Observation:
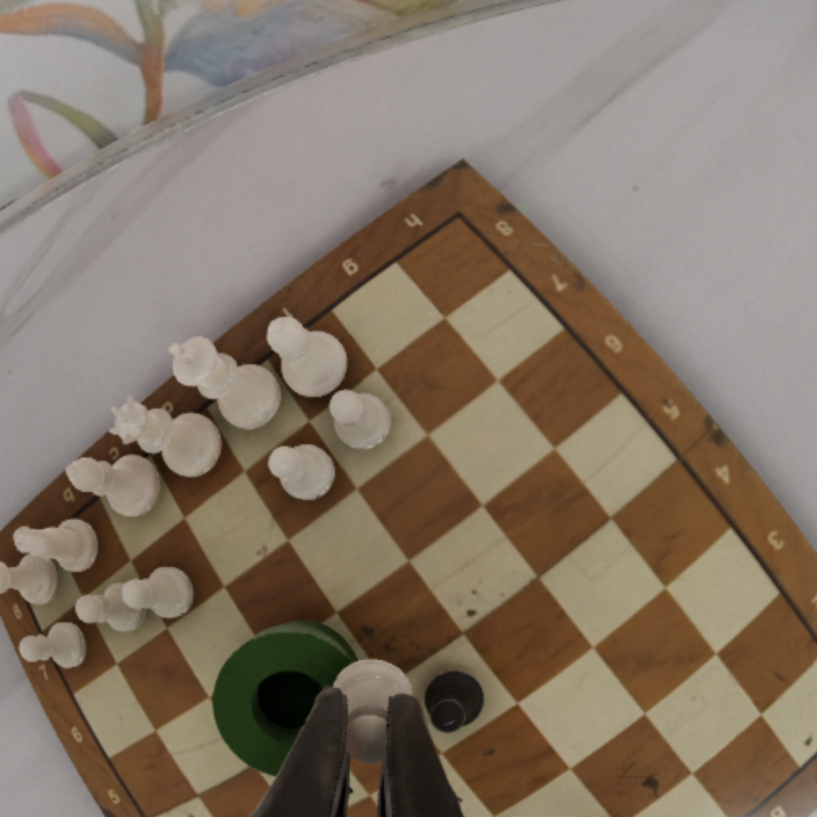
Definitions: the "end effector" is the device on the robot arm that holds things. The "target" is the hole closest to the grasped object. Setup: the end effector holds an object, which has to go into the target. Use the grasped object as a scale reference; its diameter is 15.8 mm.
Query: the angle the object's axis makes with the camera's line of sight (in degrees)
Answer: 23

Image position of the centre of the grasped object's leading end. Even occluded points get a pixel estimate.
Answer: (372, 694)

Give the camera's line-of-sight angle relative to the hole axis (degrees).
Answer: 11

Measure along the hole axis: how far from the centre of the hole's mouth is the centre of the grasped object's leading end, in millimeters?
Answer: Hard to tell when looking along the axis: about 8 to 23 mm. A look from the side would settle it.

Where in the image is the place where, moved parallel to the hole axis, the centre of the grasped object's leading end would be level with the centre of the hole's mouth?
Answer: (366, 685)

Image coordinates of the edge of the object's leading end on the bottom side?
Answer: (372, 729)

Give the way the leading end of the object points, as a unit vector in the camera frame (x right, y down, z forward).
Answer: [-0.03, 0.11, 0.99]

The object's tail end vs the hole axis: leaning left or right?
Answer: Left

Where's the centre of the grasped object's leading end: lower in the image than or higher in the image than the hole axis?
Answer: Higher

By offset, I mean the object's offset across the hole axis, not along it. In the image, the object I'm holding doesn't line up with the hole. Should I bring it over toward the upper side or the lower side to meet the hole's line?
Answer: lower

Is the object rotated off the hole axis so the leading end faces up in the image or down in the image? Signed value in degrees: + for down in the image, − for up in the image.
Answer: -13

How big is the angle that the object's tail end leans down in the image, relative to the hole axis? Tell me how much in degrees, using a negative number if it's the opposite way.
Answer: 13

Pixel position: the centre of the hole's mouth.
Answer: (290, 707)
